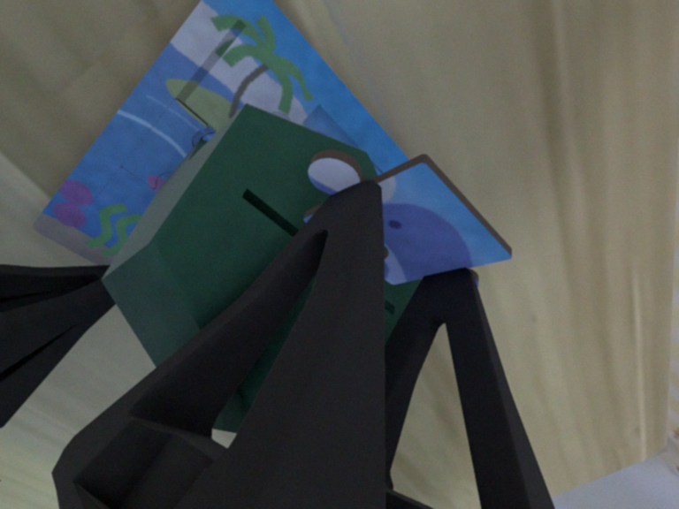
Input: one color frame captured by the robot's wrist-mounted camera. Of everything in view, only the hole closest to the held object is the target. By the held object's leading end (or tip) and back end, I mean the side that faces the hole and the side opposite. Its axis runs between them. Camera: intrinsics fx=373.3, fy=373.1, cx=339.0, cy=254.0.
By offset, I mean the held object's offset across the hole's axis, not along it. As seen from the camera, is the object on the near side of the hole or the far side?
far
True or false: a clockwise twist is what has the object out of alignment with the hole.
False
